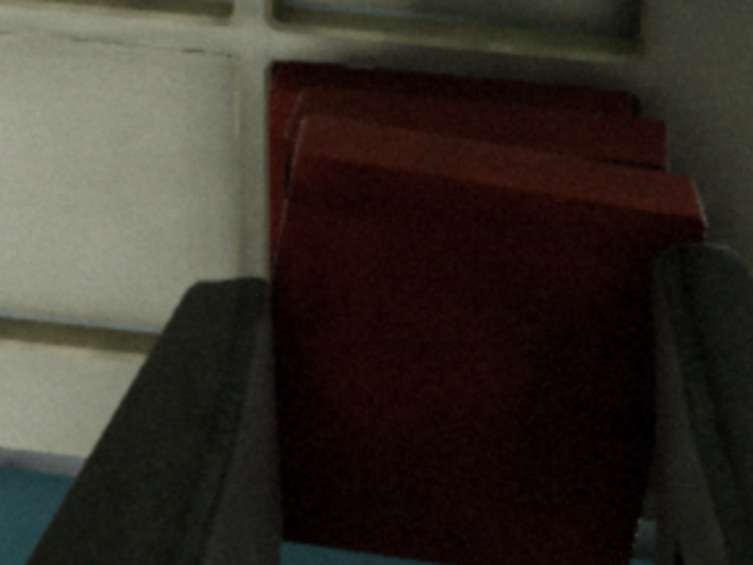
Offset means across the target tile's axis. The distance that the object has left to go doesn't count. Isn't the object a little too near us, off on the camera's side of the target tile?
Yes
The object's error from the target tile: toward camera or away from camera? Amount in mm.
Toward camera, 2.3 mm.
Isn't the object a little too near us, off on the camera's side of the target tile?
Yes
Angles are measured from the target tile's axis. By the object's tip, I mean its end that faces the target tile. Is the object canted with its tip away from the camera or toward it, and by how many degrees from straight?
Tip away from the camera, 7.4°
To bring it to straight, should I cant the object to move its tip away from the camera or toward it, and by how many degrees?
Tip toward the camera, 7.4°
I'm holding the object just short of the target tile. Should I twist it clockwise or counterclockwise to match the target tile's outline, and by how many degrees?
Counterclockwise, 8.2 degrees.
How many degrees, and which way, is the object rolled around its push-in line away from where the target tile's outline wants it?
8.2° clockwise.
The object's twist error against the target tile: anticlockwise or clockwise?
The twist error is clockwise.
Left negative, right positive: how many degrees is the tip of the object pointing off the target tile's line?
-6.3°
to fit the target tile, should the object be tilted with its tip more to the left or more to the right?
right
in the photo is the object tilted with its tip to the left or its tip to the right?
left
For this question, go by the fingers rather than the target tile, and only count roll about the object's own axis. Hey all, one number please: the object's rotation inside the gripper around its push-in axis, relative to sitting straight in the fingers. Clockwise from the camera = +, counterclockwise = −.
12.1°
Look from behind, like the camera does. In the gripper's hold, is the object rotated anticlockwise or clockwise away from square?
It's rotated clockwise by 12.1 degrees.
